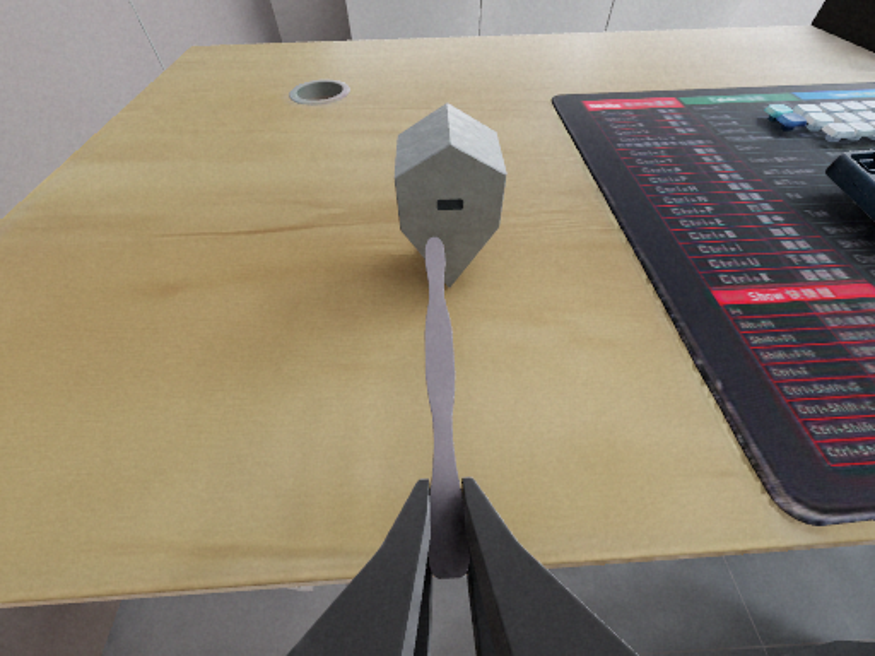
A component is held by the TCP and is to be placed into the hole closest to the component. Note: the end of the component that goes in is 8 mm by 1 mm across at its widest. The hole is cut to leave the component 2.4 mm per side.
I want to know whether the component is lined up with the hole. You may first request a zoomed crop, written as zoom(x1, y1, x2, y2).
zoom(350, 140, 530, 320)
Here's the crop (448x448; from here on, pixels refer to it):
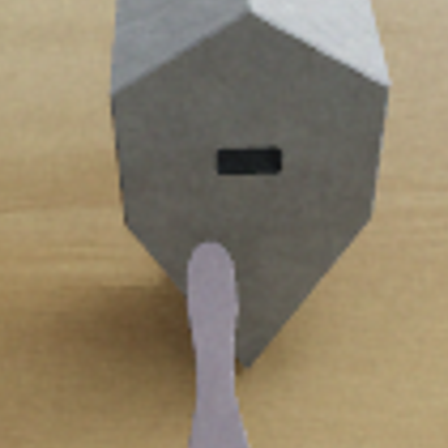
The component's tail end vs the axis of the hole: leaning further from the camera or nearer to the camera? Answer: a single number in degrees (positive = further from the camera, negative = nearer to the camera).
+0.6
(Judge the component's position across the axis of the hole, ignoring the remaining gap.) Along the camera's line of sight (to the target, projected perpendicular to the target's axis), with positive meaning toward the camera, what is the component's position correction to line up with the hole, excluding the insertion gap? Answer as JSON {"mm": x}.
{"mm": -4.4}
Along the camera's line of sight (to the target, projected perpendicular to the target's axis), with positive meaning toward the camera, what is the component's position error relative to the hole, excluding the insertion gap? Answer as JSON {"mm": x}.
{"mm": 4.4}
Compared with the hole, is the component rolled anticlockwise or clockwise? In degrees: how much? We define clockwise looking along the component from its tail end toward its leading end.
Unclear from this view: somewhere between 18.0° clockwise and 10.0° anticlockwise. I'd look again from closer, or from another side.
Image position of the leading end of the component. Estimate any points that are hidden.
(208, 243)
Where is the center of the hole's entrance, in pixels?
(249, 161)
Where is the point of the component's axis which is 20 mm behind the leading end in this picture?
(212, 327)
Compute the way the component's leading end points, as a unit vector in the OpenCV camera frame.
[-0.04, -0.80, 0.60]
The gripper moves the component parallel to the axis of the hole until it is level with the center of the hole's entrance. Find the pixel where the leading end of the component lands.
(206, 143)
